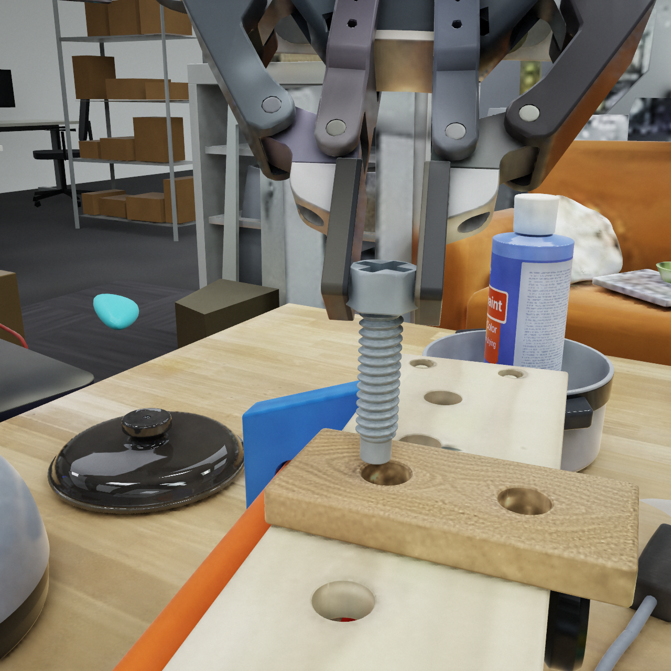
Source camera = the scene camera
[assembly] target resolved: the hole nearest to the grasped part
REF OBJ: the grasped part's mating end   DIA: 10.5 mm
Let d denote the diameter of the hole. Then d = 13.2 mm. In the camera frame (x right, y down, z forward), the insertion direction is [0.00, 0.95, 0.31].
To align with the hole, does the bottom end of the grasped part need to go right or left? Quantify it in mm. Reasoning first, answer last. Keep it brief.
Leading end at (375, 458), hole at (385, 472)
Gap along the axis ≈ 3.1 mm
Pushed straight in, it lands at (375, 468)
Its miss has a component of 10.9 px left
Scale that way ≈ 3.75 px/mm
Offset = 10.9 / 3.75 = 2.9 mm
=> 2.9 mm right
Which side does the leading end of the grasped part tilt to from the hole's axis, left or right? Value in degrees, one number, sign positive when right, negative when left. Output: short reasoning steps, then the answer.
Leading end at (375, 458)
50 mm back along its center line: (383, 275)
If it were straight, that would be at (379, 275)
The difference has a component of 3.9 px right
At about 4.06 px/mm, that's 3.9 / 4.06 = 1.0 mm
Its top leans asin(1.0 / 50) = 1° that way, so its leading end points left
=> -1
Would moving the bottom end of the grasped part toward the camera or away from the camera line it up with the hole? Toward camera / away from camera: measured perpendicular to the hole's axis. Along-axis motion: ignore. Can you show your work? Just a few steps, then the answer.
Leading end at (375, 458), hole at (385, 472)
Gap along the axis ≈ 3.1 mm
Pushed straight in, it lands at (375, 468)
Its miss has a component of 3.2 px away from the camera
Scale that way ≈ 1.81 px/mm
Offset = 3.2 / 1.81 = 1.8 mm
=> toward
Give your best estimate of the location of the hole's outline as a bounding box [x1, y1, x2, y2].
[360, 460, 410, 484]
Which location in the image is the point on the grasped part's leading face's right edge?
(391, 459)
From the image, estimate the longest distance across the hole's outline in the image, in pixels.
50
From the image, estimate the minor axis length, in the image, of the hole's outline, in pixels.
24
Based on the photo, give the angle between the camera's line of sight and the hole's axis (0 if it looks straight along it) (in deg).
61
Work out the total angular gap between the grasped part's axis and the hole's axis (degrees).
2
